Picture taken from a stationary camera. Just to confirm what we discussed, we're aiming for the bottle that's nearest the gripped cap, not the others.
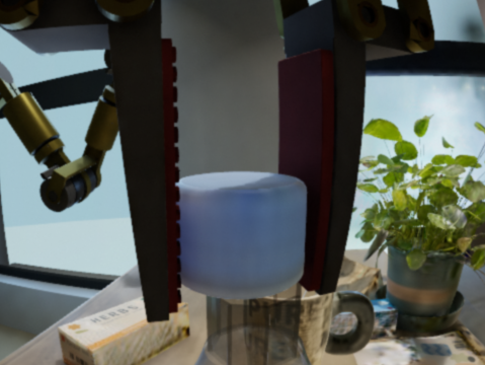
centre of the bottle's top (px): (255, 287)
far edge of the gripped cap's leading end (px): (239, 248)
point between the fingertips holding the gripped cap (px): (235, 275)
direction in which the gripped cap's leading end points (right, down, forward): [0.03, 0.99, 0.13]
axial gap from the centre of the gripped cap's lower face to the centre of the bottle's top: 7.4 mm
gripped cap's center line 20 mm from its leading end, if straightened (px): (235, 189)
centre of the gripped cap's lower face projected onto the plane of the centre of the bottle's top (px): (238, 297)
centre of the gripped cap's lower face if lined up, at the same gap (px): (255, 262)
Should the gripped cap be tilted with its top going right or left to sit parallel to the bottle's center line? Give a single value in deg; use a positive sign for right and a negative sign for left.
-2.3
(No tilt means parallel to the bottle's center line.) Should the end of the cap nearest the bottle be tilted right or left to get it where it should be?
right
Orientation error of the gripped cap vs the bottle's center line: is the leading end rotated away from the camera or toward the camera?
away
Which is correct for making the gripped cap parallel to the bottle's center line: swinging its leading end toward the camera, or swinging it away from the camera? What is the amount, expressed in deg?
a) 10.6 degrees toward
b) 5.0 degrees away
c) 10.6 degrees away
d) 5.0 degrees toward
d
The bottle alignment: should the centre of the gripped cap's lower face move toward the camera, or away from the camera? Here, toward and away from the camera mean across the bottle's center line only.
away
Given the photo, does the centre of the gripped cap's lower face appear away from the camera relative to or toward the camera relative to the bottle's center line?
toward
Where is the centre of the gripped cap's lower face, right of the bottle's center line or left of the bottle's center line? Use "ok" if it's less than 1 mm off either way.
left
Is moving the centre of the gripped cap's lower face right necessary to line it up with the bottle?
yes
